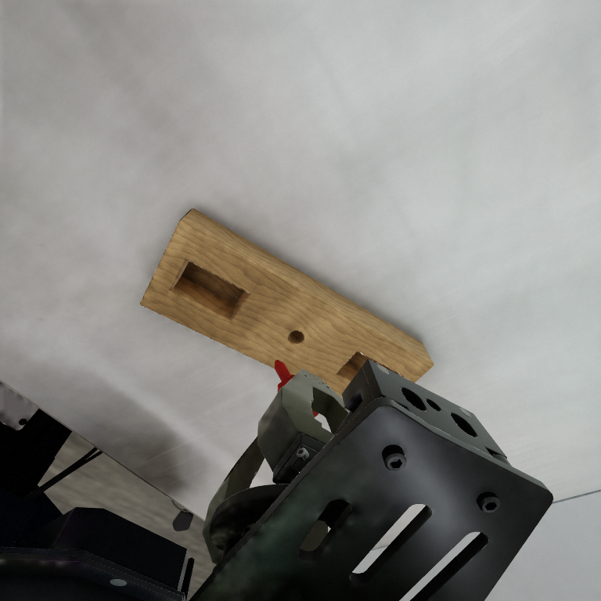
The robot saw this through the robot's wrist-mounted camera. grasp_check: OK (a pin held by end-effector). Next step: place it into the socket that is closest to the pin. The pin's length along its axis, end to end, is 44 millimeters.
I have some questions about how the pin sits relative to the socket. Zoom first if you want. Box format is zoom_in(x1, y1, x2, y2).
zoom_in(220, 310, 320, 410)
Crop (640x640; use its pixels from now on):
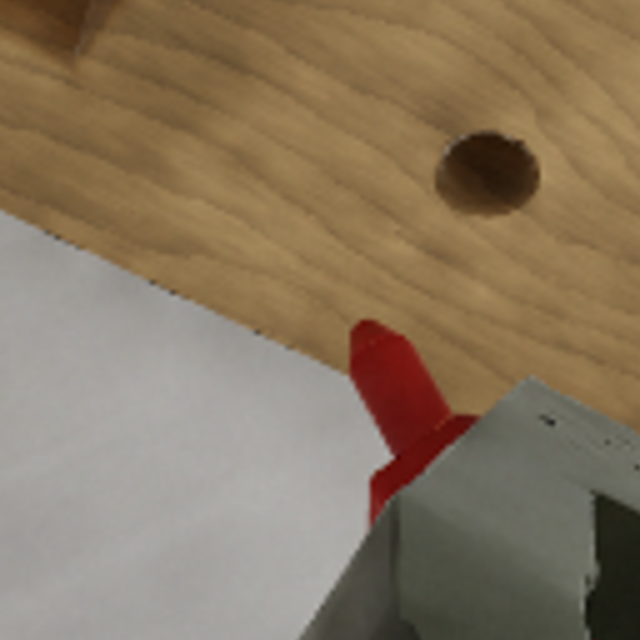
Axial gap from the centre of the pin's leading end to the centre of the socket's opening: 13.1 mm
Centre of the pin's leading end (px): (363, 329)
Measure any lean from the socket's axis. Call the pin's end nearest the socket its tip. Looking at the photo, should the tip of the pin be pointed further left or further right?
It should be pointed further right.
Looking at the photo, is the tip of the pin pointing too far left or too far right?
It's pointing too far left.
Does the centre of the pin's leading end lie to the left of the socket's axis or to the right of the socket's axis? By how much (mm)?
11.7 mm left
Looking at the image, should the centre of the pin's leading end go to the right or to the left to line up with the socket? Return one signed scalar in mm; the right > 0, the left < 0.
11.7
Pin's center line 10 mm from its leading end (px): (401, 396)
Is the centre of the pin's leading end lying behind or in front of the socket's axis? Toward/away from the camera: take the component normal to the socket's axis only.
Behind
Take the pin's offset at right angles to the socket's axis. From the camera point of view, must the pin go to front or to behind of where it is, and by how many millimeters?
To front, 9.9 mm
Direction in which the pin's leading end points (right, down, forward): [-0.42, -0.50, 0.76]
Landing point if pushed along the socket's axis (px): (370, 246)
